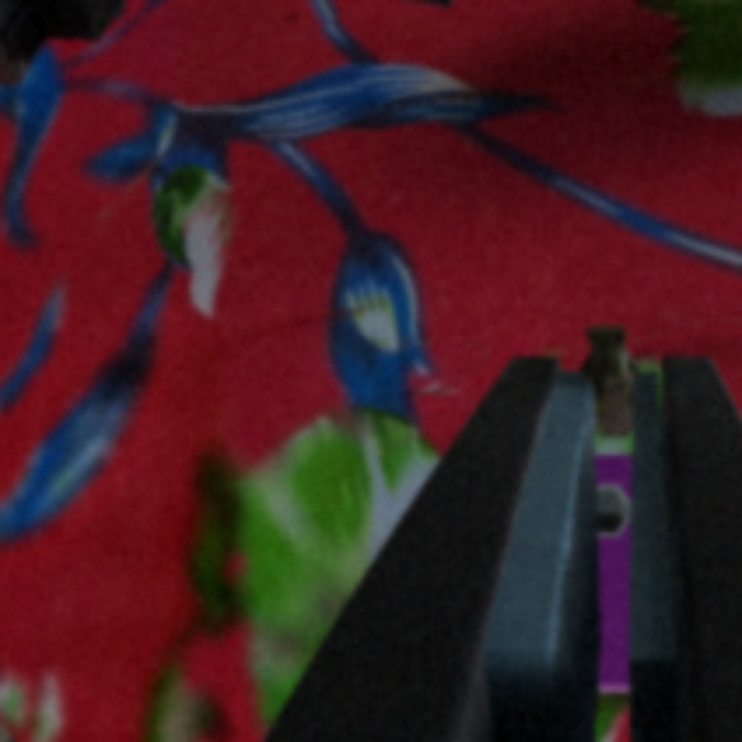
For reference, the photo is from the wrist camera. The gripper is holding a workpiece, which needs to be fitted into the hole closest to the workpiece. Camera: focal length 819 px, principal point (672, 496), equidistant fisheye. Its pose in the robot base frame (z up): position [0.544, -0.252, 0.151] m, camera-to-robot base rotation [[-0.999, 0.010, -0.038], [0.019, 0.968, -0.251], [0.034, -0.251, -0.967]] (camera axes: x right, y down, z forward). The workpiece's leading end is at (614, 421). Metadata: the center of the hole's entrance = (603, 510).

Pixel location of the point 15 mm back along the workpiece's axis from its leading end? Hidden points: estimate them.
(610, 373)

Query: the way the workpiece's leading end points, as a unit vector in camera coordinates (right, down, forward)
[-0.04, 0.17, 0.98]

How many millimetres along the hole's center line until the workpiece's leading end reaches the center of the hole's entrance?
Unclear when looking along the axis: about 24 to 37 mm. A look from the side would settle it.

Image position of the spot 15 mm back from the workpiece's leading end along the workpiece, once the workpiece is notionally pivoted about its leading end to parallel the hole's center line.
(608, 359)

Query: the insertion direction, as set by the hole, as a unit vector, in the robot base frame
[0.00, 0.00, -1.00]

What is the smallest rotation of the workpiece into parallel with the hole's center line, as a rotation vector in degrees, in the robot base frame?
[5, 0, 0]

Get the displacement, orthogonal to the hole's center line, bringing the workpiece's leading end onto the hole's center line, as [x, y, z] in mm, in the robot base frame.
[2.7, 0.9, 0.0]

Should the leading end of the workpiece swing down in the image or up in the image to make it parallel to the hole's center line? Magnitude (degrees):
5° down

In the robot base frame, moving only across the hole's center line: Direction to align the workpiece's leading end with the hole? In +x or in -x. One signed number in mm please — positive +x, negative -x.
2.7

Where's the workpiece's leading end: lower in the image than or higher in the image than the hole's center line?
higher

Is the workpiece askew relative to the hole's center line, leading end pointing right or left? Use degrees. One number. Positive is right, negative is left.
0
